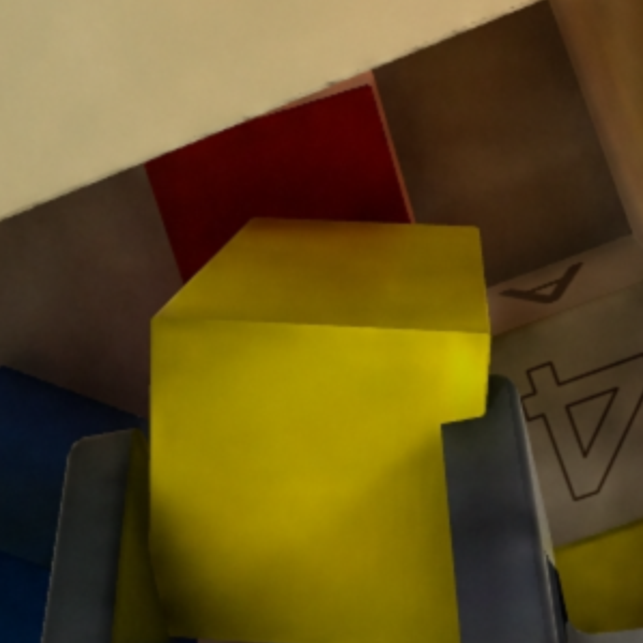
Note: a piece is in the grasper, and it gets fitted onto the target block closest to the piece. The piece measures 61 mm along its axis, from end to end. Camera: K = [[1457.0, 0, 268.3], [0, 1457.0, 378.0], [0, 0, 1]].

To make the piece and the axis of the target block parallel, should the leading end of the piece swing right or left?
Left

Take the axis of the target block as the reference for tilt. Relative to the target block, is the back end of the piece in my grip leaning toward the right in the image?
No

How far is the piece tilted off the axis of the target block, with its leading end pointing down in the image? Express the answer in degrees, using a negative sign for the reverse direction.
0.1

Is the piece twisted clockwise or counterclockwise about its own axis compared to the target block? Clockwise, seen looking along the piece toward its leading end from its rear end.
Clockwise

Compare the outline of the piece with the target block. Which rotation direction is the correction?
Counterclockwise

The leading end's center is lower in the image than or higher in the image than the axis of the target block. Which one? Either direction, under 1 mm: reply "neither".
neither

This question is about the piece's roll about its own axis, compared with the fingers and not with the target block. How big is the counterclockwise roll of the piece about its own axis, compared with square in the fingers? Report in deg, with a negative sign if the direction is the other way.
-13.5
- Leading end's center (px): [358, 342]
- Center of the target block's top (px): [323, 344]
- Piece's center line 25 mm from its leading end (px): [343, 397]
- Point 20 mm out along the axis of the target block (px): [316, 387]
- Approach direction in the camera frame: [0.07, -0.26, 0.96]
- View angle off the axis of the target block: 14.1 degrees
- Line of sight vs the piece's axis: 14.2 degrees

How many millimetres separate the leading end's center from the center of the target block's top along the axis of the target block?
Hard to tell when looking along the axis: about 0 to 13 mm. A side view would help.
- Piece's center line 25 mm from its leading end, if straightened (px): [355, 397]
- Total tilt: 3.0 degrees
